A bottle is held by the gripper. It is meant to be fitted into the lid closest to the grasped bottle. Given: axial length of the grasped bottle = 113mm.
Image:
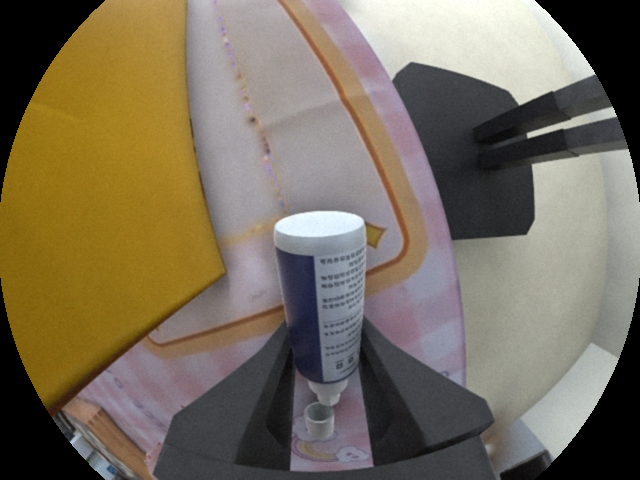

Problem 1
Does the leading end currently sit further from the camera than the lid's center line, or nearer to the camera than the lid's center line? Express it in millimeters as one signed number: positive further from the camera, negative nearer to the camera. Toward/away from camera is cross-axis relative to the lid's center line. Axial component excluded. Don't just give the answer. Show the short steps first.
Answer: Leading end at (328, 397), lid at (319, 412)
Gap along the axis ≈ 4.7 mm
Pushed straight in, it lands at (329, 401)
Its miss has a component of 9.8 px further from the camera
Scale that way ≈ 1.12 px/mm
Offset = 9.8 / 1.12 = 8.8 mm
Final answer: 8.8

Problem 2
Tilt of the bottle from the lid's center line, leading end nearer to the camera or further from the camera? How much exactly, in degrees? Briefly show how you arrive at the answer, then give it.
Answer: Leading end at (328, 397)
50 mm back along its center line: (326, 349)
If it were straight, that would be at (326, 333)
The difference has a component of 12.9 px nearer to the camera
At about 1.07 px/mm, that's 12.9 / 1.07 = 12.1 mm
Its tail end leans asin(12.1 / 50) = 14° that way, so its leading end points further from the camera
Final answer: Further, 14°

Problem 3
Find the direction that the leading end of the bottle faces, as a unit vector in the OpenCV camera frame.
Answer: [0.05, 0.93, 0.36]

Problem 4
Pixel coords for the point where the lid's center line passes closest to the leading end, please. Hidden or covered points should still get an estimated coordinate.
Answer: (318, 407)
